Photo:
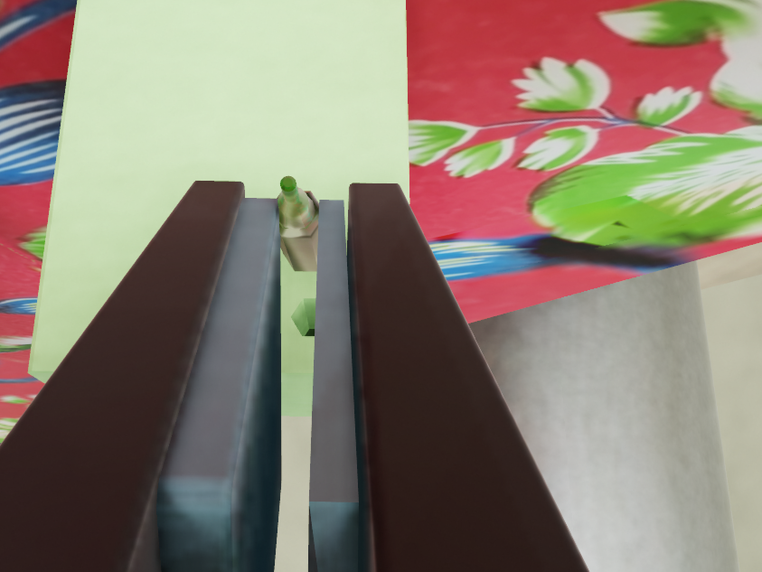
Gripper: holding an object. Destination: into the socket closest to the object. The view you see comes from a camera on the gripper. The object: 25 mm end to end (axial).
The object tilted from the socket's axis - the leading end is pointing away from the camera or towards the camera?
away
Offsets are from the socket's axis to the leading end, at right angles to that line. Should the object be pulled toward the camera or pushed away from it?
pushed
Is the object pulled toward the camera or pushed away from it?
pulled
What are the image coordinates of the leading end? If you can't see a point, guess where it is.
(307, 254)
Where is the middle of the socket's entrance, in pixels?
(314, 317)
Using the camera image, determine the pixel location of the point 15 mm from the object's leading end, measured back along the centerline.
(297, 217)
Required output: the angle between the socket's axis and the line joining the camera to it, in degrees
17.1
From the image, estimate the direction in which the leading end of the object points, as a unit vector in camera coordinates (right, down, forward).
[0.04, 0.17, 0.98]
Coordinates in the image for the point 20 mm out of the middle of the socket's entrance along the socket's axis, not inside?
(305, 265)
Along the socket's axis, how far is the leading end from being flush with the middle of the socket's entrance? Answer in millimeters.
30.4 mm
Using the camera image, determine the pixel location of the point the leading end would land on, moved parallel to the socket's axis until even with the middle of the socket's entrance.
(320, 335)
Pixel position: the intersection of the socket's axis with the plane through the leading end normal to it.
(299, 230)
